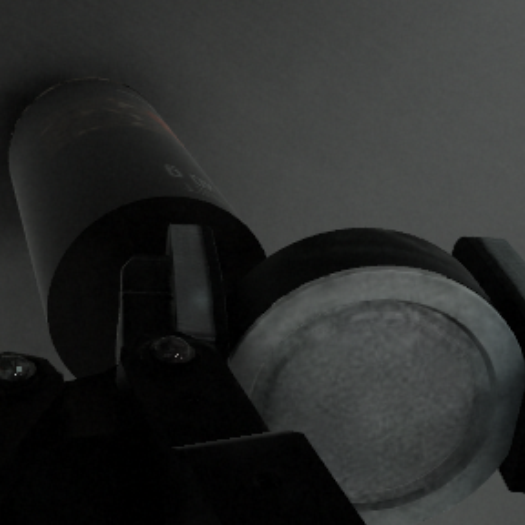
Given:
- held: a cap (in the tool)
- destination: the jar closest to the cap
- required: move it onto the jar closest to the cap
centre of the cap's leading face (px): (349, 359)
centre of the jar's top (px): (161, 304)
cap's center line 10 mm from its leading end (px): (366, 398)
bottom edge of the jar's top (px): (159, 406)
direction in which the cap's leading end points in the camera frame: [-0.01, -0.41, 0.91]
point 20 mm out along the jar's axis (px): (188, 358)
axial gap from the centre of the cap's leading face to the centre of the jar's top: 38.9 mm
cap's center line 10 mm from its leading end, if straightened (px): (377, 395)
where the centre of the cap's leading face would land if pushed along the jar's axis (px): (266, 254)
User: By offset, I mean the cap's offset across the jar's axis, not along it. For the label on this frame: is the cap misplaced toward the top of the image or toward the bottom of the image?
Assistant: Top
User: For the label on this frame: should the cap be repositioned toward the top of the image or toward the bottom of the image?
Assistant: Bottom
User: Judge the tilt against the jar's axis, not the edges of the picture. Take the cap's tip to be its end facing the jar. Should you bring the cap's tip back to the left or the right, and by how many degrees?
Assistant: The left, 8.4°
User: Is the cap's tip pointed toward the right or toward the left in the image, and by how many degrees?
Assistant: Toward the right, 8.4°
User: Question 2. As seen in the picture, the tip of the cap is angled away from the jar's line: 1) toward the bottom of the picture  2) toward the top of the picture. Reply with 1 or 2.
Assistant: 2
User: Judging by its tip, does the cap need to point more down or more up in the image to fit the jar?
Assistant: down
